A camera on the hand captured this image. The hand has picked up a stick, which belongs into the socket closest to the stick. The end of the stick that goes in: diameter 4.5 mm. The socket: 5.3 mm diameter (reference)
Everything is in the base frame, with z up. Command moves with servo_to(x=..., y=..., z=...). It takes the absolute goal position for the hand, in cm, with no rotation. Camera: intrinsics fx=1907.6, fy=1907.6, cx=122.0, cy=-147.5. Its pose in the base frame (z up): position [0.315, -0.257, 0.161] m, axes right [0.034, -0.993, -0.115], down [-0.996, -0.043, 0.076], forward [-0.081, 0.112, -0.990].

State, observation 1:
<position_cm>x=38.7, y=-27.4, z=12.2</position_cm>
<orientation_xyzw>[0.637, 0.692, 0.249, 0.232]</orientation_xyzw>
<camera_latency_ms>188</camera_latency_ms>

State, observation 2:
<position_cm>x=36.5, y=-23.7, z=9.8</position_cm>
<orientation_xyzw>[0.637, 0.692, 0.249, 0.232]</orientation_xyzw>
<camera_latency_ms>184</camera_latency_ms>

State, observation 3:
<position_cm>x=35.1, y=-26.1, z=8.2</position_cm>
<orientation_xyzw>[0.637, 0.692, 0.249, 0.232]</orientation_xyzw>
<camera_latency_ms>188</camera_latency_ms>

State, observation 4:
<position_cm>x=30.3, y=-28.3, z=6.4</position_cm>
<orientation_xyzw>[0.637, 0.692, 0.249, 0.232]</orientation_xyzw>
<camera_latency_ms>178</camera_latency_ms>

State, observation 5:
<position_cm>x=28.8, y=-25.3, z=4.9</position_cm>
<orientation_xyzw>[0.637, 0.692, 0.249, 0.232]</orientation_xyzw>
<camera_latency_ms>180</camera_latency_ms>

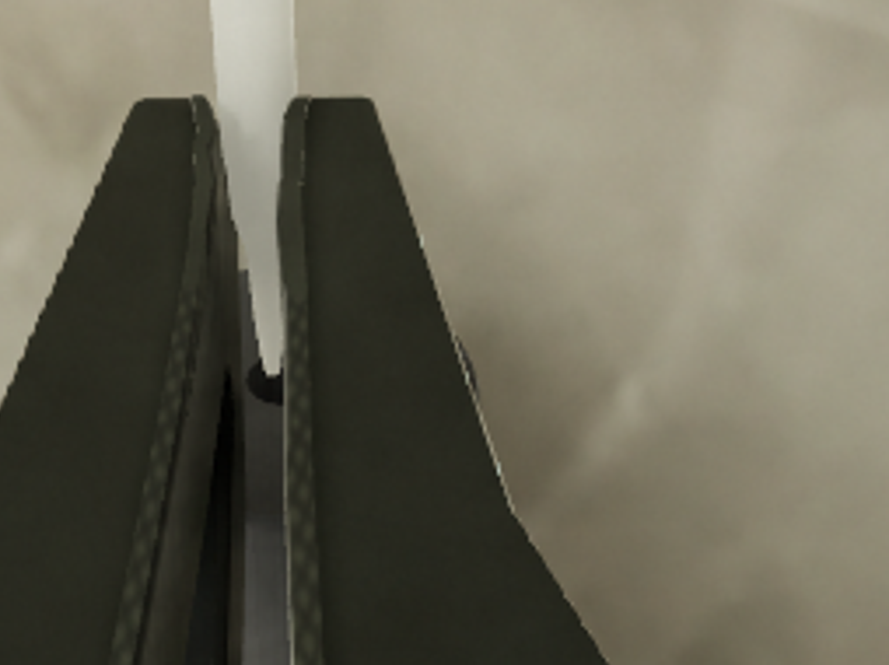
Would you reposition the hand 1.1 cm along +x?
servo_to(x=29.9, y=-25.3, z=4.9)
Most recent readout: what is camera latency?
180 ms
